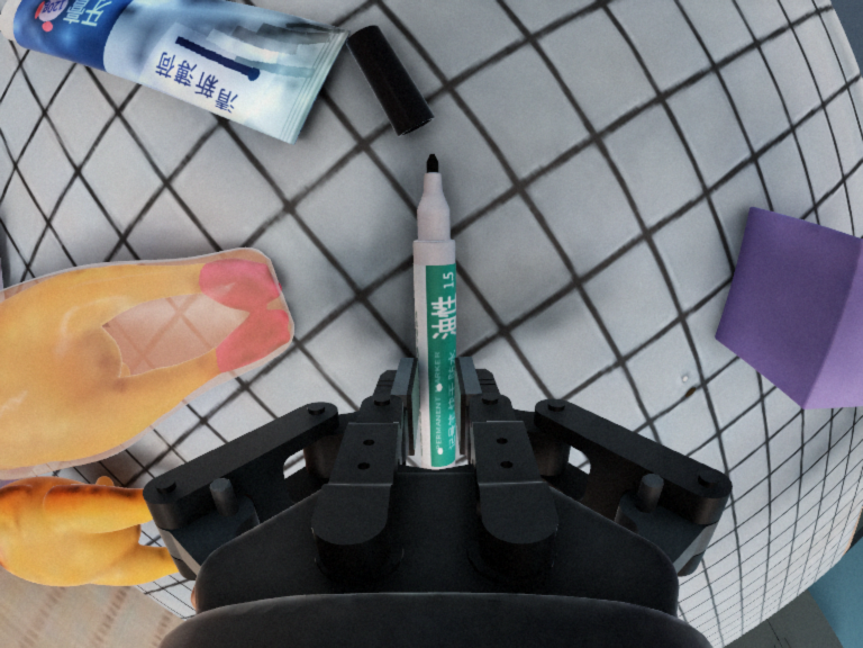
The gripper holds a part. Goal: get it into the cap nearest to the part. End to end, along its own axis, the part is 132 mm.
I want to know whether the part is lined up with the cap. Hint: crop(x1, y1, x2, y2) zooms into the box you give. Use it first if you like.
crop(380, 90, 520, 230)
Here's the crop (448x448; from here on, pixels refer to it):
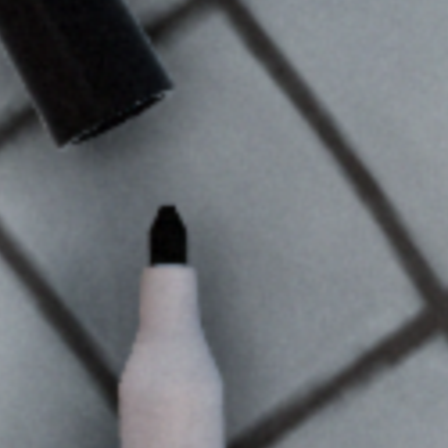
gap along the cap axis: 11.2 mm
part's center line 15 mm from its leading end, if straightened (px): (230, 322)
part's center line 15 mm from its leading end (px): (170, 337)
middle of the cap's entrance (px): (118, 120)
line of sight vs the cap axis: 85°
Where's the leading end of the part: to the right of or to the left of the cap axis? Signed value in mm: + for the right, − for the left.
0.1
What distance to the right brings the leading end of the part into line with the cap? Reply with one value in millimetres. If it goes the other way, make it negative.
-0.1
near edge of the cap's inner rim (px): (115, 115)
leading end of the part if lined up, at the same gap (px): (166, 206)
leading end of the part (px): (167, 205)
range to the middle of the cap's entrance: 14.9 cm
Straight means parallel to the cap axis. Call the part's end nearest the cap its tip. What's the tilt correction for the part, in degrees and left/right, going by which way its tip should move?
27° left
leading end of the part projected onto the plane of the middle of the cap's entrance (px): (119, 119)
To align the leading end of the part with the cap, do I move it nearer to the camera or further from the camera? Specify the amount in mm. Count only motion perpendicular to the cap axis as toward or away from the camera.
Can't tell exactly from this view: somewhere between 14.0 mm nearer and 5.0 mm further. A closer look or another angle would help.
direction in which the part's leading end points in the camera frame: [-0.02, -0.96, -0.27]
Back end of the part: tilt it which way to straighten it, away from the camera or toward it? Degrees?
Away from the camera, 9°
